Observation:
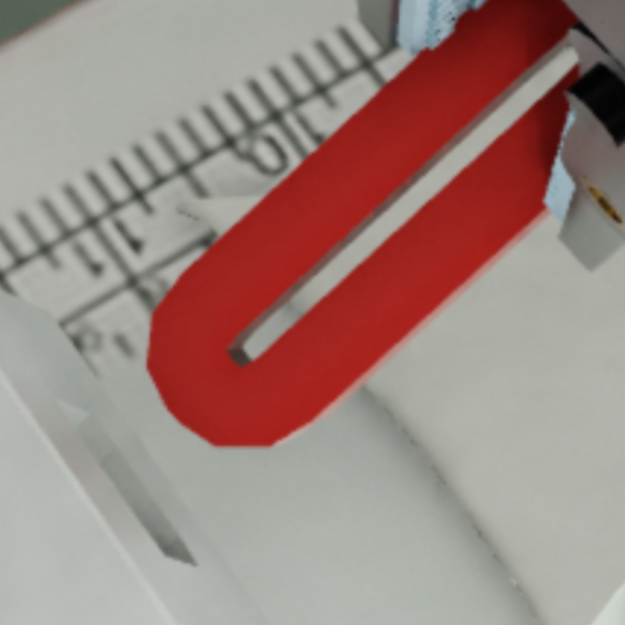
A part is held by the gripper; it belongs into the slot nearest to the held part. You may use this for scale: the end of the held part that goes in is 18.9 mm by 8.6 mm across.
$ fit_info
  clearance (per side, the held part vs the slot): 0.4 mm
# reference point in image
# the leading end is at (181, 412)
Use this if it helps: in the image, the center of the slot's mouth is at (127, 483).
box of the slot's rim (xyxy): [52, 397, 202, 568]
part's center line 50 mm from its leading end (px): (564, 62)
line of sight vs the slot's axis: 77°
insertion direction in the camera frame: [-0.74, 0.64, 0.19]
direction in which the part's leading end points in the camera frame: [-0.72, 0.67, 0.18]
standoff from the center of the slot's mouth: 7.7 mm
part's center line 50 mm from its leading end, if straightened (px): (575, 75)
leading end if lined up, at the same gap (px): (186, 432)
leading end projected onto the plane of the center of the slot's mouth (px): (122, 463)

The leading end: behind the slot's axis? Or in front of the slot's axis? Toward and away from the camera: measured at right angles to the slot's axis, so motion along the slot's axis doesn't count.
behind

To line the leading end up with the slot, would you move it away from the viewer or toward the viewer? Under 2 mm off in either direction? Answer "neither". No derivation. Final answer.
toward

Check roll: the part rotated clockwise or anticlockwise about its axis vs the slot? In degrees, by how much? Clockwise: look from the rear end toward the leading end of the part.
anticlockwise, 17°

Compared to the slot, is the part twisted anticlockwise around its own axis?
yes

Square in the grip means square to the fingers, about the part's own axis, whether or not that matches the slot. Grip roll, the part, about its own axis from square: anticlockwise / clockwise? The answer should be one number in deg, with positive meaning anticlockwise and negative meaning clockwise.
0

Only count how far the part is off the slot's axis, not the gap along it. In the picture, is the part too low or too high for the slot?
It's too high in the picture.

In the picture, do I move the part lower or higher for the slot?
Move it lower in the picture.
